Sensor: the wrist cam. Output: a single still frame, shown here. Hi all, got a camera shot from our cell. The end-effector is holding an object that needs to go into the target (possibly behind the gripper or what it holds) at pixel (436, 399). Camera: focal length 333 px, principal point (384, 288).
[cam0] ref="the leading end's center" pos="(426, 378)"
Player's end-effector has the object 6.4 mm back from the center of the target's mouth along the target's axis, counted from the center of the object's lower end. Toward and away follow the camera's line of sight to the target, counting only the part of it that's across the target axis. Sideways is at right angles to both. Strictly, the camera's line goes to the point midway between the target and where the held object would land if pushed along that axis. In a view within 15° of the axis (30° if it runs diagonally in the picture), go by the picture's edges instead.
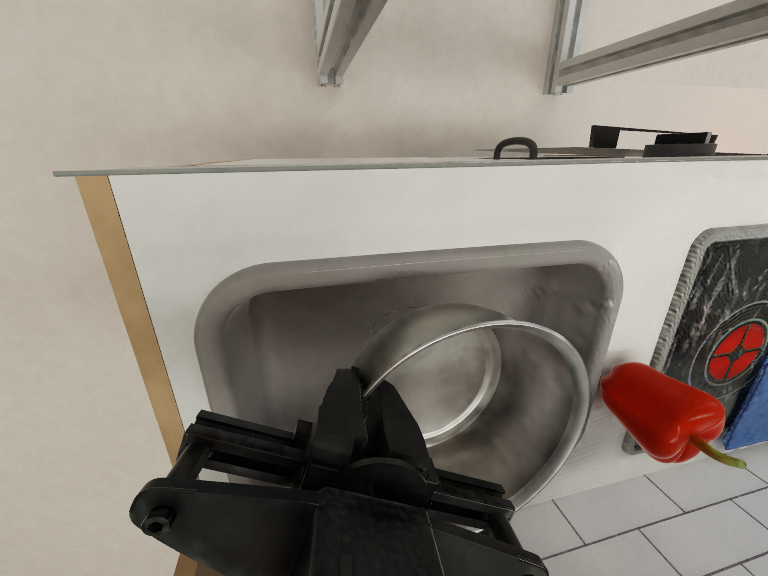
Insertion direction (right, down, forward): [-0.24, -0.36, 0.90]
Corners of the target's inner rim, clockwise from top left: (202, 294), (625, 255), (569, 458), (258, 535)
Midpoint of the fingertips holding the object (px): (354, 397)
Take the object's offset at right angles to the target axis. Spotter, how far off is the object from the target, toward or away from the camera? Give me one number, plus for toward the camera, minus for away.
+23.8 mm
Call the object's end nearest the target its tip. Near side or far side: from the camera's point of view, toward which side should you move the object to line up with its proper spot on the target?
Far side
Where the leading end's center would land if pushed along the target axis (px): (422, 371)
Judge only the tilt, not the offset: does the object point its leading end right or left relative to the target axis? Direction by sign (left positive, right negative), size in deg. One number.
4
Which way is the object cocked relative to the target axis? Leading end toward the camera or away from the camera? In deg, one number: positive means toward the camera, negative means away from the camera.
-1
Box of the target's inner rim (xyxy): [202, 255, 625, 535]
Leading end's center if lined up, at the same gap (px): (440, 406)
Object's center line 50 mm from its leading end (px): (474, 444)
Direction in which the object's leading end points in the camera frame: [-0.29, -0.31, 0.91]
